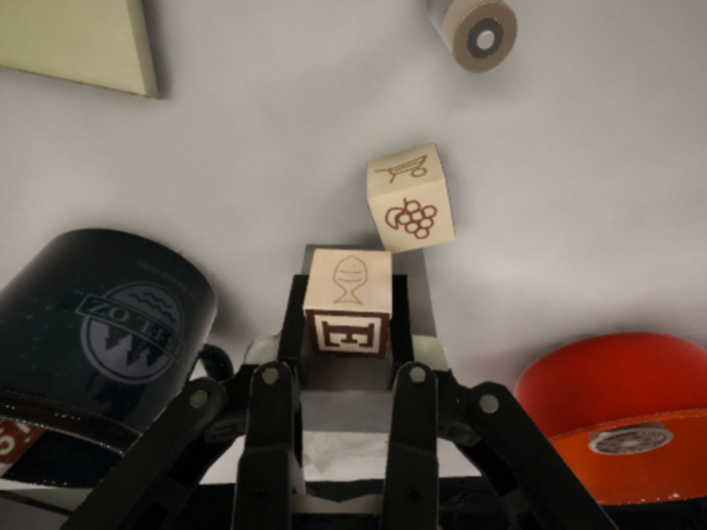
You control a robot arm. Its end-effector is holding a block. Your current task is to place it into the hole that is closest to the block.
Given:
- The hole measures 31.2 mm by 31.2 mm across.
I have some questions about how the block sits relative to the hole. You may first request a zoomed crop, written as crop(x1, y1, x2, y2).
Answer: crop(240, 220, 440, 420)
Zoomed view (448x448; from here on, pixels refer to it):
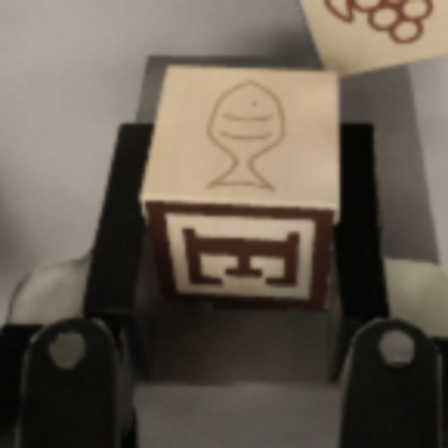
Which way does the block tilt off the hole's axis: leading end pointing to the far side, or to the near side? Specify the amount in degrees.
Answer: Far side, 1°
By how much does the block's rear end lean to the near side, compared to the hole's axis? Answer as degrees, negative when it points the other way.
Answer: 1
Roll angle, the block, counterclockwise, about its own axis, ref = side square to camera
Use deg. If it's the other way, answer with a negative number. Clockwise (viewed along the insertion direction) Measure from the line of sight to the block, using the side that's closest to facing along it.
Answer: -5
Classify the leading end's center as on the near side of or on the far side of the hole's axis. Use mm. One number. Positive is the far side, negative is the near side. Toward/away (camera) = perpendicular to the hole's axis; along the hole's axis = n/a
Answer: 0
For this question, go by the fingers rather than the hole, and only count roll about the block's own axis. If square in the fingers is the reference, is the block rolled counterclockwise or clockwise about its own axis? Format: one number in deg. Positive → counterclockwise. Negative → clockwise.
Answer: -2
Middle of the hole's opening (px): (292, 235)
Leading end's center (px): (249, 236)
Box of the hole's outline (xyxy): [202, 171, 383, 311]
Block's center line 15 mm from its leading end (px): (247, 185)
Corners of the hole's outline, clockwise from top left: (214, 171), (370, 172), (383, 311), (202, 308)
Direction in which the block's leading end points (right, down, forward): [0.01, 0.70, 0.71]
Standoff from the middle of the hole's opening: 1 mm
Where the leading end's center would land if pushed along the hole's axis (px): (249, 238)
